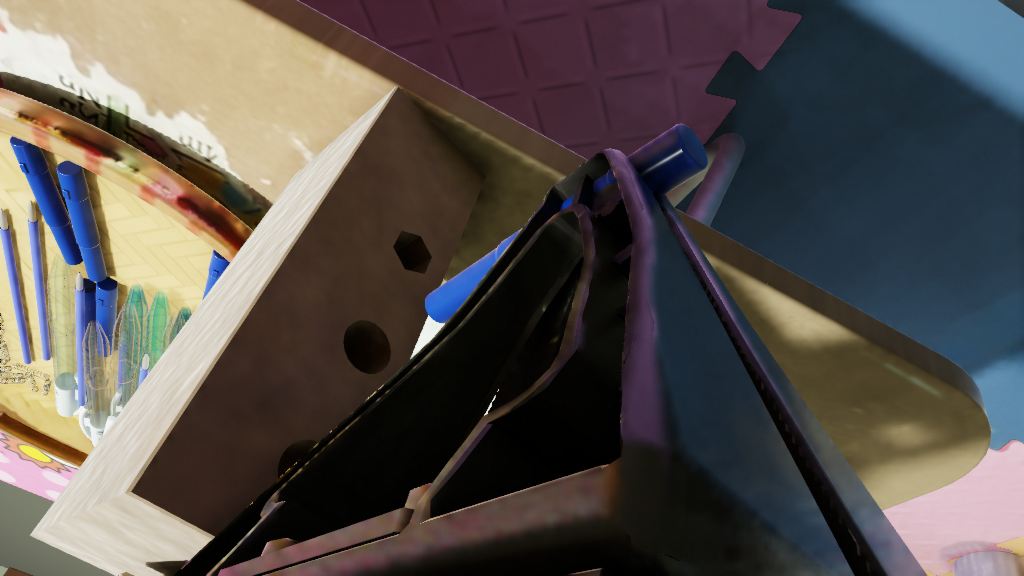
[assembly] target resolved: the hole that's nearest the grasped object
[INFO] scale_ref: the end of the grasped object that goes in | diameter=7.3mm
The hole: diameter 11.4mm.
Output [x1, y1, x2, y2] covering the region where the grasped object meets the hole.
[290, 230, 500, 440]
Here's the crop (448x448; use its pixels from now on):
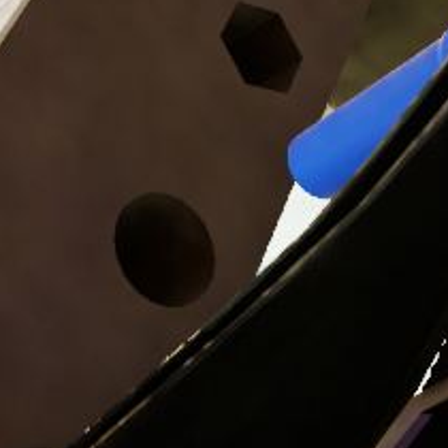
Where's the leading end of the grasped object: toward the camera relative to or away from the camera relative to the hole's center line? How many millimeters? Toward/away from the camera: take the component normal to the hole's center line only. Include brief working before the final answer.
Leading end at [314, 167], hole at [166, 249]
Gap along the axis ≈ 20.9 mm
Pushed straight in, it lands at [175, 238]
Its miss has a component of 13.0 px away from the camera
Scale that way ≈ 8.19 px/mm
Offset = 13.0 / 8.19 = 1.6 mm
Final answer: away, 1.6 mm
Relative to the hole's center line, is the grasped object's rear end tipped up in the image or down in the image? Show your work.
Leading end at [314, 167]
10 mm back along its center line: [387, 121]
If it were straight, that would be at [391, 128]
The difference has a component of 8.4 px up in the image
At about 11.96 px/mm, that's 8.4 / 11.96 = 0.7 mm
Its rear end leans asin(0.7 / 10) = 4° that way, so its leading end points down in the image
Final answer: up
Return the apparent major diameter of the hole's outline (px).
119 px
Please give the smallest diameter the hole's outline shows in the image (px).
94 px
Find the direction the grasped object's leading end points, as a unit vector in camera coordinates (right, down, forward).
[-0.68, 0.41, 0.61]
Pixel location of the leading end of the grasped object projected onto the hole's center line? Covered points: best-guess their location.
[306, 178]
